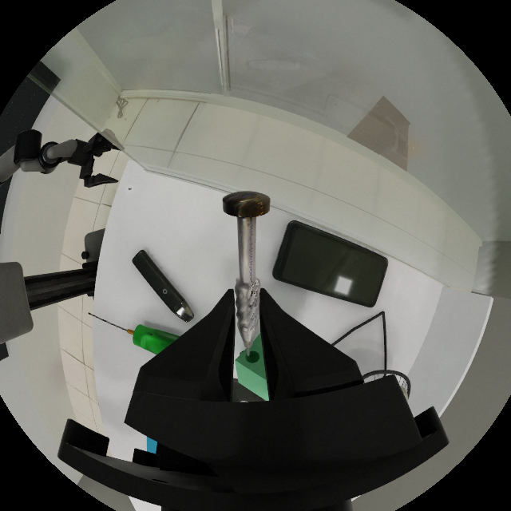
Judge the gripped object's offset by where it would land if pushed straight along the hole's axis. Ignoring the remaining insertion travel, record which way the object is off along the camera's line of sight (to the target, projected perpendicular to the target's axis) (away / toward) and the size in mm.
Toward, 4.6 mm
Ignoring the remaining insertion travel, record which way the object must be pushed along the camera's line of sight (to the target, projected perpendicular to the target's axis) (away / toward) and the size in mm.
Away, 4.6 mm
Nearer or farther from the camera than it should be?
nearer
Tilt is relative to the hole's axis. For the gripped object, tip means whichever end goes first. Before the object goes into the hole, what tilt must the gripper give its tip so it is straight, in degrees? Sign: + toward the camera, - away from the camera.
+4°
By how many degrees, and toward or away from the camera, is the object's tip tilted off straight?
4 degrees, away from the camera.
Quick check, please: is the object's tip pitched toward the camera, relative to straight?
No
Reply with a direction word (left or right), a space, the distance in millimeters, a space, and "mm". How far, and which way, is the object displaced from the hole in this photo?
left 3.5 mm
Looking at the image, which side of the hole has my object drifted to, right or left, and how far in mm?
Left, 3.5 mm
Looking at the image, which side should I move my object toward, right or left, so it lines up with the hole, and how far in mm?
Right, 3.5 mm
